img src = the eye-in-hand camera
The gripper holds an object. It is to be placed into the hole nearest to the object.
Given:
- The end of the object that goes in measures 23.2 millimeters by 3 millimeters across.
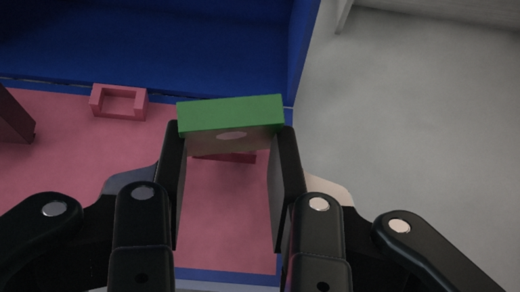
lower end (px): (226, 152)
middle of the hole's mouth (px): (224, 156)
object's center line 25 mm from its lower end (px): (227, 136)
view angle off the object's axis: 12 deg
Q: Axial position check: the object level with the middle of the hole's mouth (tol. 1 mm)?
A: yes
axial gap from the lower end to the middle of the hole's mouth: 0.5 mm
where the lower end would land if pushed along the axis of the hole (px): (226, 152)
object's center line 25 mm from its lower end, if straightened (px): (229, 122)
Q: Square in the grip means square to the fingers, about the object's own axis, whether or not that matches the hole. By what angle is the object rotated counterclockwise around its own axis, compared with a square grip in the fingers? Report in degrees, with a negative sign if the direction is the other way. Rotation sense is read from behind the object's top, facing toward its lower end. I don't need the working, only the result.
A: 9
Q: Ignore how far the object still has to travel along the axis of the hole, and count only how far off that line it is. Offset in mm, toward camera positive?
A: -1.6 mm
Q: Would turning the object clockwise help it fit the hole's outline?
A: Yes.
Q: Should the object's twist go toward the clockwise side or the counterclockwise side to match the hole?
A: clockwise
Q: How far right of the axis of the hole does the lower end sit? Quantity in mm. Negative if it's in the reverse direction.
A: 0.4
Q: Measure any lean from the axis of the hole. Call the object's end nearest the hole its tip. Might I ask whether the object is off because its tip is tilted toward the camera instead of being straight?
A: No
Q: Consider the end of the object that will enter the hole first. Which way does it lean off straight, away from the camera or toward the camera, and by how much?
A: Away from the camera, 12°
